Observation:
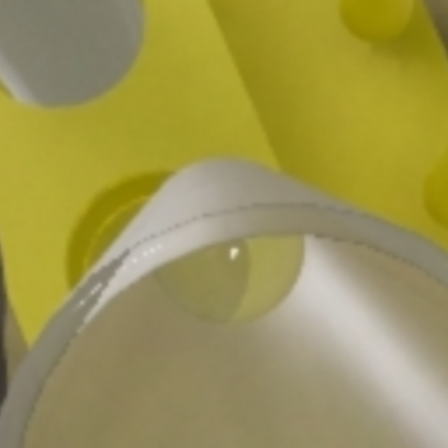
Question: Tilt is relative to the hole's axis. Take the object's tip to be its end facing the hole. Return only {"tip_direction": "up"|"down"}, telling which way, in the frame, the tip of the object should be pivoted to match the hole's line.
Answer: {"tip_direction": "down"}
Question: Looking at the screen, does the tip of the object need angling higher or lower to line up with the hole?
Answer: Lower
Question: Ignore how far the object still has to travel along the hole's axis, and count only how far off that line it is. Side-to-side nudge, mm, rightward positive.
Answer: -8.1 mm
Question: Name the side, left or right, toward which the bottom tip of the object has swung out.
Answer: left
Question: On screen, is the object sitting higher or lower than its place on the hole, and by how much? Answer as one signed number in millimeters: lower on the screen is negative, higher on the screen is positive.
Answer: +2.3 mm
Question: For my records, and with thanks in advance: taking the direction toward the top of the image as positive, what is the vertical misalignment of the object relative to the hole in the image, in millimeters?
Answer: +2.3 mm
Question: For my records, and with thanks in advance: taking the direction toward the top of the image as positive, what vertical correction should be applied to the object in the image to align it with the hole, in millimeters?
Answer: -2.3 mm
